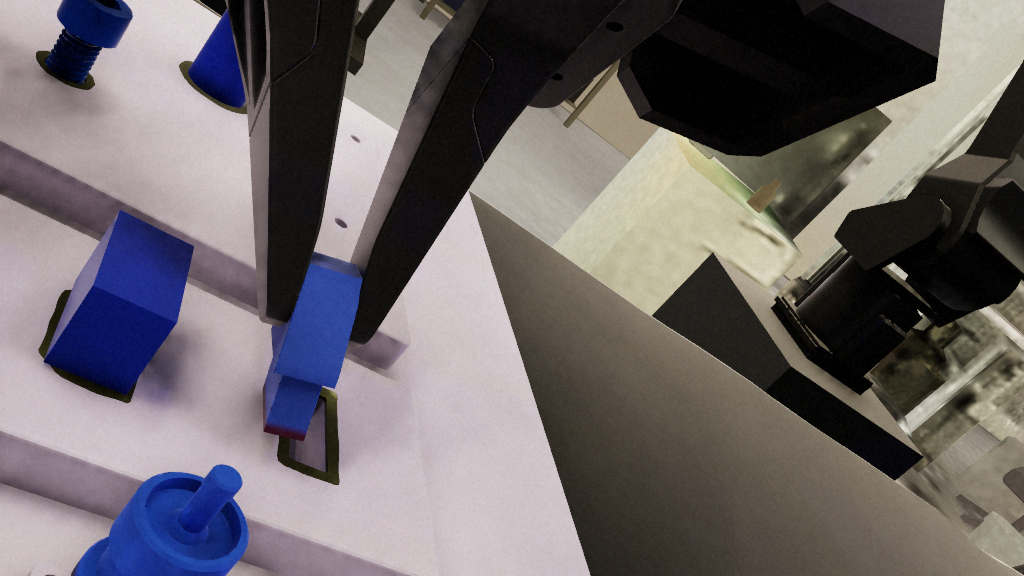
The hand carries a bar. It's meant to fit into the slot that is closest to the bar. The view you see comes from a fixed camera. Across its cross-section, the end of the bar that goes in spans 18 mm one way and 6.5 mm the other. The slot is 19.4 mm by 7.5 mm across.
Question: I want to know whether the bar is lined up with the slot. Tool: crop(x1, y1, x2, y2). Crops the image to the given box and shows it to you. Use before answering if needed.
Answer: crop(120, 210, 430, 520)
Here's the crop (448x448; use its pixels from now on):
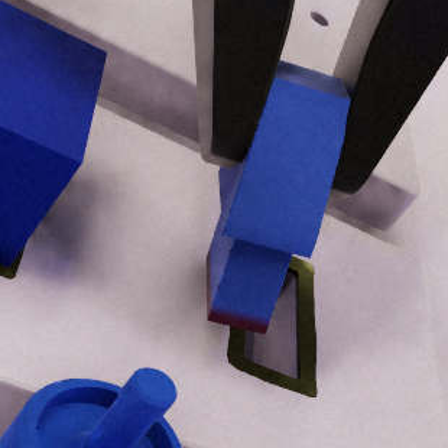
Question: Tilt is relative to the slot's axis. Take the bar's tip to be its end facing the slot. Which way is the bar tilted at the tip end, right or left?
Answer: Right
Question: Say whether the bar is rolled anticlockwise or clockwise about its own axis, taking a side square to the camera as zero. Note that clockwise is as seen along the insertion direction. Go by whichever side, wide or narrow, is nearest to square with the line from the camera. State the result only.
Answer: Anticlockwise
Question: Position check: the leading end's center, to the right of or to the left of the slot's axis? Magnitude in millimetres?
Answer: 4.8 mm left
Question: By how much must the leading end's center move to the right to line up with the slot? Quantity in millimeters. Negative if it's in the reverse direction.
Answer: 4.8
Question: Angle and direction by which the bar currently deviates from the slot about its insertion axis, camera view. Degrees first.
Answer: 5° clockwise
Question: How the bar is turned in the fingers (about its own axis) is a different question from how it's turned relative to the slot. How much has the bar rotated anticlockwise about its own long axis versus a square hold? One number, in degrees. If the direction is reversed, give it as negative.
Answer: 0
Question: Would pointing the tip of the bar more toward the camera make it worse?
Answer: Yes
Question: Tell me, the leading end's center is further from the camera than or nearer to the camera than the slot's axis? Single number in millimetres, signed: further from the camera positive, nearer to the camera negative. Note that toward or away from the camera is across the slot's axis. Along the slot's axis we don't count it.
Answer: -7.5
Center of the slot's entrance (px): (273, 312)
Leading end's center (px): (234, 294)
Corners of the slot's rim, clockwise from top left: (247, 248), (299, 271), (301, 381), (243, 358)
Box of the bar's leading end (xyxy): [205, 258, 265, 334]
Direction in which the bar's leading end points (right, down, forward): [-0.36, 0.92, 0.16]
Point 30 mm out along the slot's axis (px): (419, 135)
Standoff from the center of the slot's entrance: 3.9 mm
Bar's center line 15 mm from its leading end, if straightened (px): (307, 203)
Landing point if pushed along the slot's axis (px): (215, 317)
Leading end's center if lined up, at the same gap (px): (291, 290)
